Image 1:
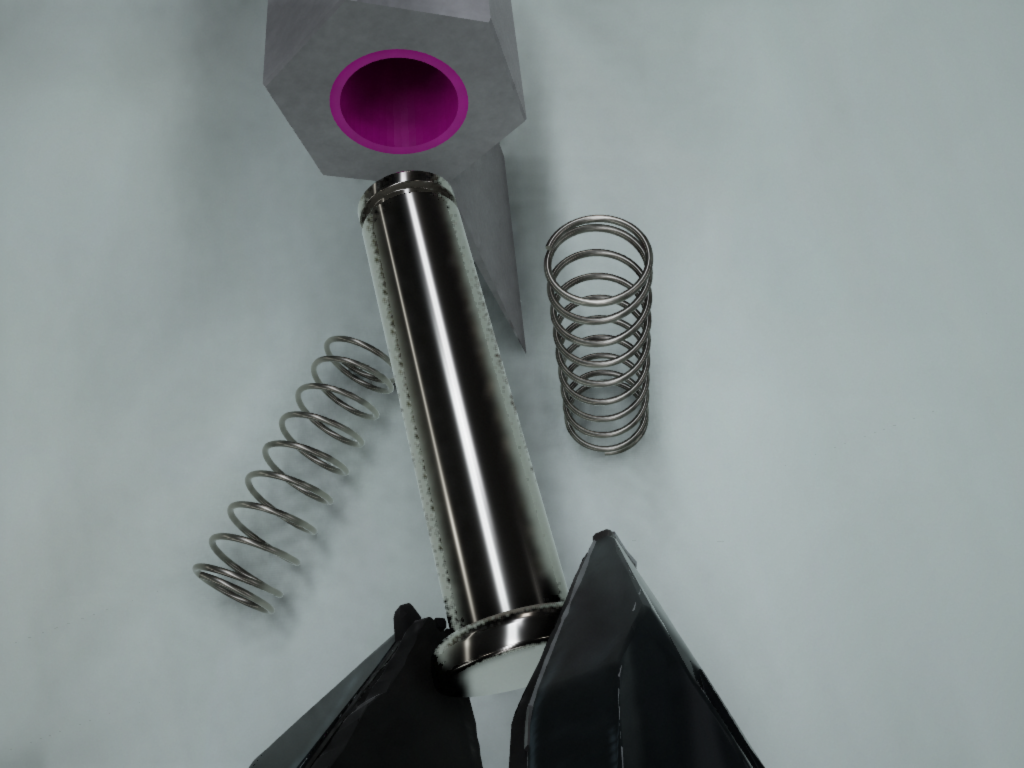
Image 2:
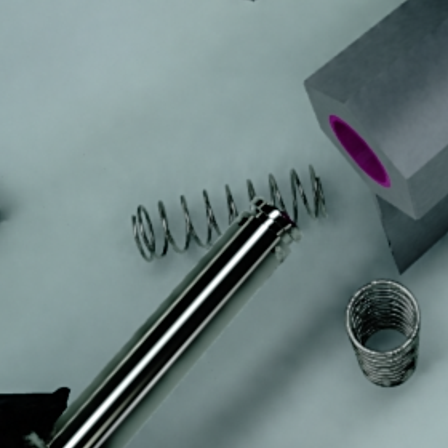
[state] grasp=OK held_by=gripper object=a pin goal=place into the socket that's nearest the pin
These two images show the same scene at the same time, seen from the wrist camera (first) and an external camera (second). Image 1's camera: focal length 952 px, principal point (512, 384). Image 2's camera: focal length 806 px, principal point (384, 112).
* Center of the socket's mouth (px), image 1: (399, 104)
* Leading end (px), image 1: (405, 201)
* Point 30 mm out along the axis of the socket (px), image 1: (406, 282)
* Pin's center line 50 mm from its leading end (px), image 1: (503, 587)
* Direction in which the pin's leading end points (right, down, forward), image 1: [-0.24, -0.84, 0.48]
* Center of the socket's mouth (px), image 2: (359, 151)
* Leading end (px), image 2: (281, 215)
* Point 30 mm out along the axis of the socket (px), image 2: (241, 250)
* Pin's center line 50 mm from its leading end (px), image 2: (88, 436)
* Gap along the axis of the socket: 20.4 mm
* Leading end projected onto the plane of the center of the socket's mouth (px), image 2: (361, 148)
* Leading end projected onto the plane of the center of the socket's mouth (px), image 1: (400, 84)
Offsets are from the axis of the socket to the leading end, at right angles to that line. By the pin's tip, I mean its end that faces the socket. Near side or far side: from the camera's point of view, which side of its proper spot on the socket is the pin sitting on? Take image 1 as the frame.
Near side
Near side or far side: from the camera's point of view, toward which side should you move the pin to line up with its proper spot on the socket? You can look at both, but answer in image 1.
Far side
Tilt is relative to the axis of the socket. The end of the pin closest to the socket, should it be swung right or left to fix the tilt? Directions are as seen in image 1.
It should be swung right.
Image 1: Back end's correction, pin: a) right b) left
b
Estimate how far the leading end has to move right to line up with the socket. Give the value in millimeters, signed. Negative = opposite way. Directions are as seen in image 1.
-0.3
